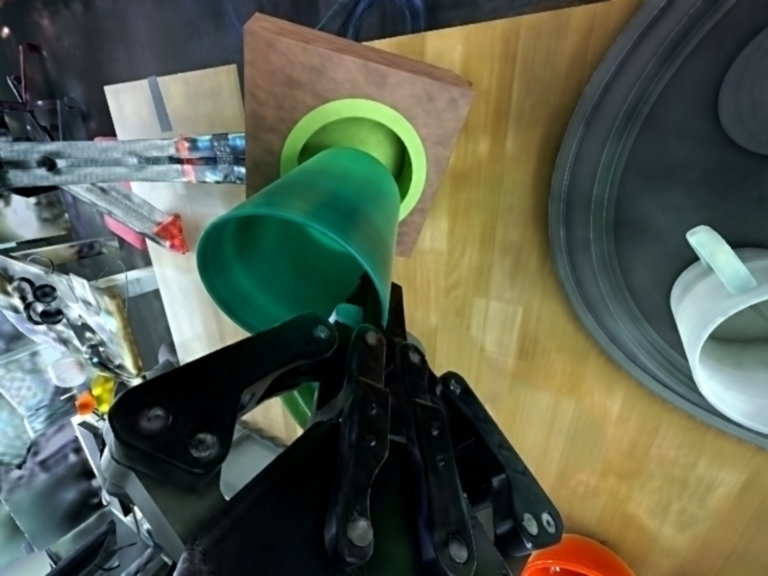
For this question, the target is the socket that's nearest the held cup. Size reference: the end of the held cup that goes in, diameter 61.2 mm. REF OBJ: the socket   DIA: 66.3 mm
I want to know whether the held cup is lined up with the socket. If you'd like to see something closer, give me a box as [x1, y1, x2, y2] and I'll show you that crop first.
[170, 20, 510, 360]
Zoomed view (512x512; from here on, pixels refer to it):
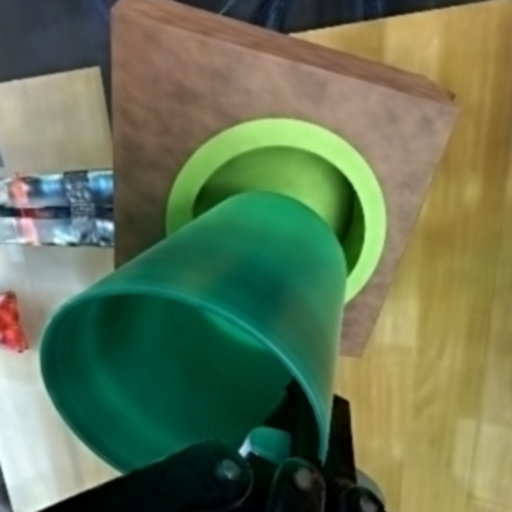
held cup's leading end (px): (273,266)
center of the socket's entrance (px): (279,238)
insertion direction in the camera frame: [-0.14, -0.70, 0.70]
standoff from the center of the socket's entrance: 10.8 mm
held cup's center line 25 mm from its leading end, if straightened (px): (279,304)
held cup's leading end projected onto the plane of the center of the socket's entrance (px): (271,251)

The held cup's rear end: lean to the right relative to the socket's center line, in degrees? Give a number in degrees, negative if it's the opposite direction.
-20

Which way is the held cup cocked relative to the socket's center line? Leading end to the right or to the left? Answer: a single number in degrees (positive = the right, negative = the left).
20

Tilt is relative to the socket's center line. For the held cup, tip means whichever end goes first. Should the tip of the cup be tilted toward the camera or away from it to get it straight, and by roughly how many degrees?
Toward the camera, 4°

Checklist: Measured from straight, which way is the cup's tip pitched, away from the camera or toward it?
The tip is pitched 4° away from the camera.

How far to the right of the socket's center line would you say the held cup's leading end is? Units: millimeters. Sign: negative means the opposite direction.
-3.9

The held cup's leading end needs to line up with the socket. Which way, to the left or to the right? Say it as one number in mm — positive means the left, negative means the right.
-3.9

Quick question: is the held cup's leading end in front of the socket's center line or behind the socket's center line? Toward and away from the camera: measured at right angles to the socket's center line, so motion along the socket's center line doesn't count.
behind

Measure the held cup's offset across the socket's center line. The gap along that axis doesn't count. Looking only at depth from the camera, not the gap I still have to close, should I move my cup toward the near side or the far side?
Toward the near side.
